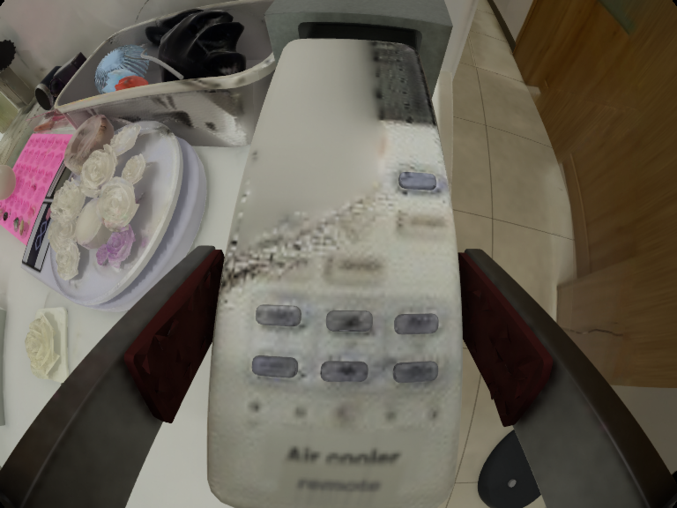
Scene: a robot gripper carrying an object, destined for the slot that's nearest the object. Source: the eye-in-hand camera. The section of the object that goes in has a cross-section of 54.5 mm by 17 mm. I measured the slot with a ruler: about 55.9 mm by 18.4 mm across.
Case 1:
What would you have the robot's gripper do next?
Swing the object's tail end 4.8° to the left and 2.6° further from the camera, pivoting on its leading end. Shift the object 2.2 mm to the right and 1.5 mm further from the camera. Then guide it straight in.
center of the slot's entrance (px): (359, 39)
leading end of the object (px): (351, 53)
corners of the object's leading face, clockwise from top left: (292, 37), (411, 43), (404, 72), (296, 67)
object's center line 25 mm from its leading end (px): (350, 87)
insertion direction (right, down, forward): [0.14, -0.95, 0.28]
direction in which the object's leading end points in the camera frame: [0.05, -0.95, 0.32]
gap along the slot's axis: 15.3 mm
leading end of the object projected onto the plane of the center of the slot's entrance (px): (354, 36)
